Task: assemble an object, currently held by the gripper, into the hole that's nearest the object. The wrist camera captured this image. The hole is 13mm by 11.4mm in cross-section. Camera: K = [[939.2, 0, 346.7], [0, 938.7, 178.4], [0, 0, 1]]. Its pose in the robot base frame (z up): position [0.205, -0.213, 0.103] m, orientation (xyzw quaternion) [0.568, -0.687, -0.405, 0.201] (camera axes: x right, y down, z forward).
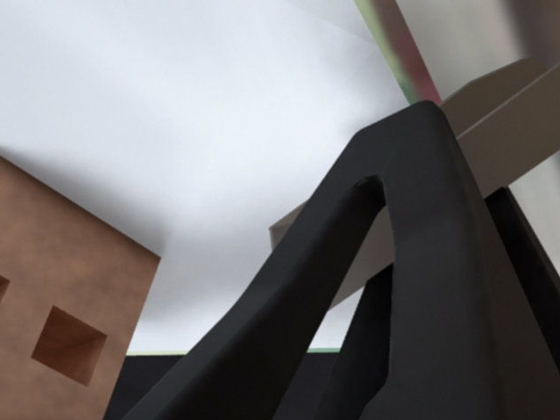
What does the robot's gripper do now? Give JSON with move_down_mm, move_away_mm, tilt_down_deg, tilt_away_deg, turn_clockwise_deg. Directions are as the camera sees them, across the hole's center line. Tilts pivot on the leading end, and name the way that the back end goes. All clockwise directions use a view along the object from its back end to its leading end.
{"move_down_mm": -1.6, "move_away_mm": -2.8, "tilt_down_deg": 14, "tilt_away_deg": -19, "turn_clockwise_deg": 1}
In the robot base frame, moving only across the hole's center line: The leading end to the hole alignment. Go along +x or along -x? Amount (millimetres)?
+x, 2.7 mm
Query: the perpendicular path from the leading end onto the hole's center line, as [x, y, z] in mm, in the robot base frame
[2.7, 1.4, 0.9]
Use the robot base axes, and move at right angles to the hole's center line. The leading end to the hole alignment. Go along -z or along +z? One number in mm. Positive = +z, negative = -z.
+0.9
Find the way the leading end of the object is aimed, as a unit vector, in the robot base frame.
[-0.38, 0.84, 0.39]
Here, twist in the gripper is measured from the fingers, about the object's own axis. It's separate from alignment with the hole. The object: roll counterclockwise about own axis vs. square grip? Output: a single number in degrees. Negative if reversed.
+1
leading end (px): [297, 270]
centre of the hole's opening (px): [70, 346]
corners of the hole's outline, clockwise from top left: [53, 304], [107, 335], [87, 387], [30, 357]
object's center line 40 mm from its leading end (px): [509, 119]
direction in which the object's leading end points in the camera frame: [-0.76, 0.56, 0.32]
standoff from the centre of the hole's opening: 61.7 mm
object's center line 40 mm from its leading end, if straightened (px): [508, 191]
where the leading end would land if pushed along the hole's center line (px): [85, 349]
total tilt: 23°
